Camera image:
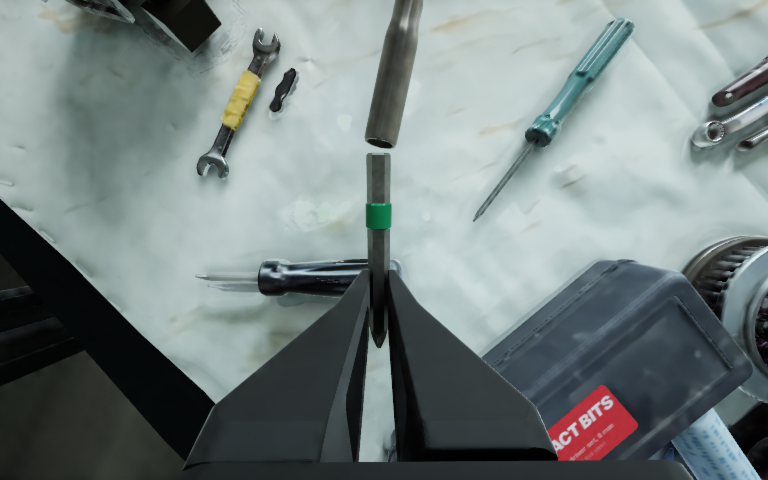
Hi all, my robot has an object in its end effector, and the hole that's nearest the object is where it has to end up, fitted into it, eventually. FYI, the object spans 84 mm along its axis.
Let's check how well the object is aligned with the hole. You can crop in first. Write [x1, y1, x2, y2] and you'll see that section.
[310, 100, 440, 230]
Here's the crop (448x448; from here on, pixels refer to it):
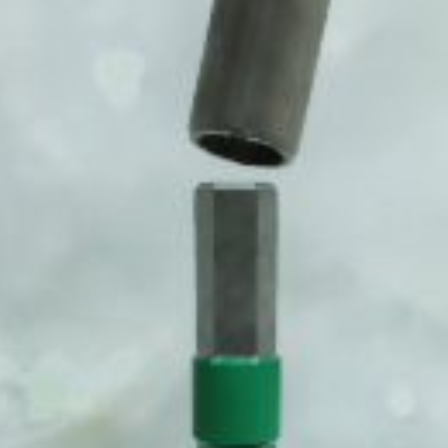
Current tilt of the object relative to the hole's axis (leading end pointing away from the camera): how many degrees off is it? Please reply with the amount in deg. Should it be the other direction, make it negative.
-10
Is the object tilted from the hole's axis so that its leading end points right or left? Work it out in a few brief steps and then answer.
Leading end at (236,183)
20 mm back along its center line: (236,366)
If it were straight, that would be at (198,364)
The difference has a component of 38.5 px right
At about 8.93 px/mm, that's 38.5 / 8.93 = 4.3 mm
Its back end leans asin(4.3 / 20) = 12° that way, so its leading end points left
=> left
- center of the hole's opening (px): (241,150)
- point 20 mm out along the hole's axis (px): (203,332)
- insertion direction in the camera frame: [0.21, -0.98, -0.07]
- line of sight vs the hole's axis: 75 degrees
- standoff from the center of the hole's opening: 3.5 mm
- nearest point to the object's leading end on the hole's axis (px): (234,182)
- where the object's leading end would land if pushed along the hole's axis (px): (242,150)
